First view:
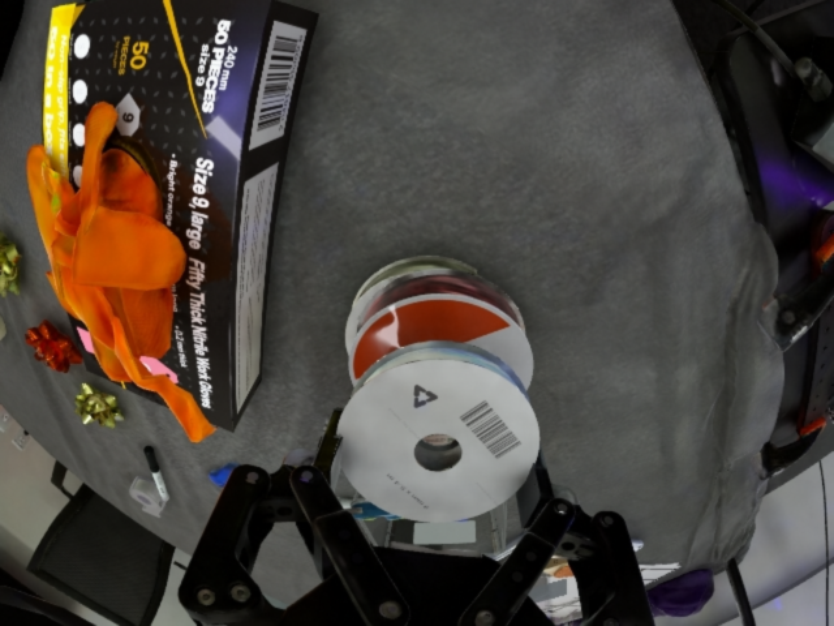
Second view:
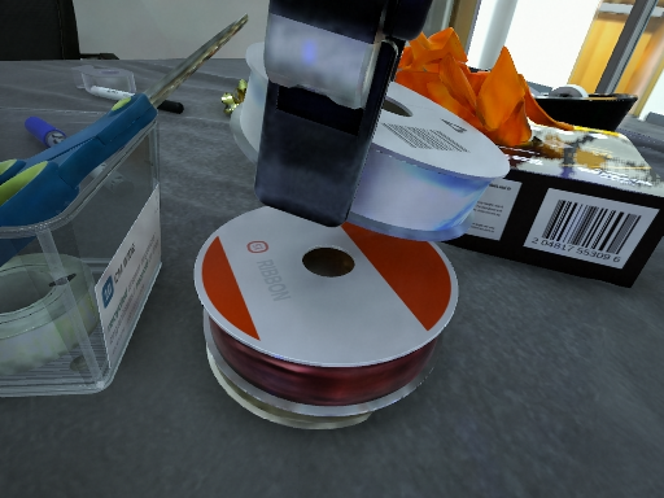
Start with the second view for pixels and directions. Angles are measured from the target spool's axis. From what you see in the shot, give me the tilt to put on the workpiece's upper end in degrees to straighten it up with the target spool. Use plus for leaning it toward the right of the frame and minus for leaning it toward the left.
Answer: -16°
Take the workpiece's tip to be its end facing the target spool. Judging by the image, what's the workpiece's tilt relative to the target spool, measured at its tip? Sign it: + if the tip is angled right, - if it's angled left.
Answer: -16°
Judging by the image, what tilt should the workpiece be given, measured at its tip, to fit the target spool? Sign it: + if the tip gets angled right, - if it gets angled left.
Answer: 16°
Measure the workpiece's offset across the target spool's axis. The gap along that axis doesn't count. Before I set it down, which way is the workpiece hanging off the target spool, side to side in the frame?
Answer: Right
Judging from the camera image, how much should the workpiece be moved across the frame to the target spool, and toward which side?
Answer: 6.3 mm toward the left
